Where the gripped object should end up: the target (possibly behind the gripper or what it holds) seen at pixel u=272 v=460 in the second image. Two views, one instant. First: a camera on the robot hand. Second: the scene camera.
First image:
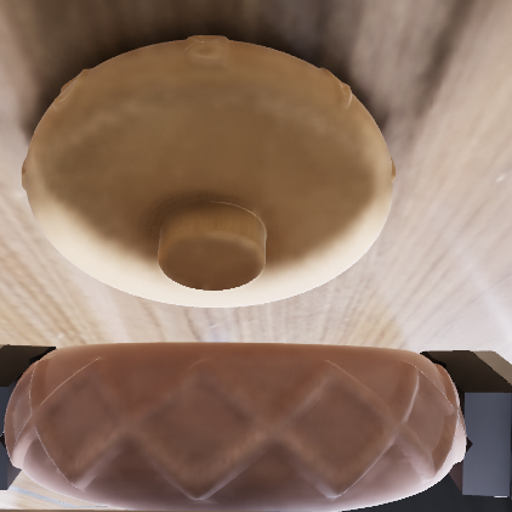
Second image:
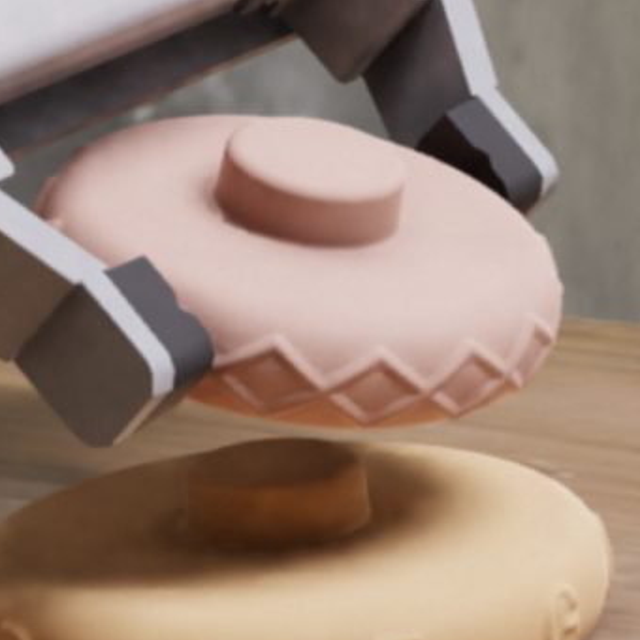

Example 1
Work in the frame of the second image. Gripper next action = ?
Tilt the gripped object's back end 14° left and 12° to the far side, pivoting on its leading end. Shift the gripped object 3.5 mm left and 5.4 mm to the near side. Then push it straight on.
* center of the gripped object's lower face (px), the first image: (238, 352)
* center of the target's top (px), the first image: (211, 266)
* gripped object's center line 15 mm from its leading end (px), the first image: (237, 444)
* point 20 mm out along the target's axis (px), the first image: (206, 355)
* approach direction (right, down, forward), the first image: [-0.02, -0.69, 0.72]
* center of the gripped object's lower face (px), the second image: (286, 318)
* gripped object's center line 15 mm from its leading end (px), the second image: (304, 224)
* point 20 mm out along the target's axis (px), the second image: (262, 326)
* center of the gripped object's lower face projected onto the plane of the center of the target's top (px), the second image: (296, 448)
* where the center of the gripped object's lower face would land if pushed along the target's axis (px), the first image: (238, 265)
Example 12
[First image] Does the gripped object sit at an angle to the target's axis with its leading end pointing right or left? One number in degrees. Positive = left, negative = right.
-1
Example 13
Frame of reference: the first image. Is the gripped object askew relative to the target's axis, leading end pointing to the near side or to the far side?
near side
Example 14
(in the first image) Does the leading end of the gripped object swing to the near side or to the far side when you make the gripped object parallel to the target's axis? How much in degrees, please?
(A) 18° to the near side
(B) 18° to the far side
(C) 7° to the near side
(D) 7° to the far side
B
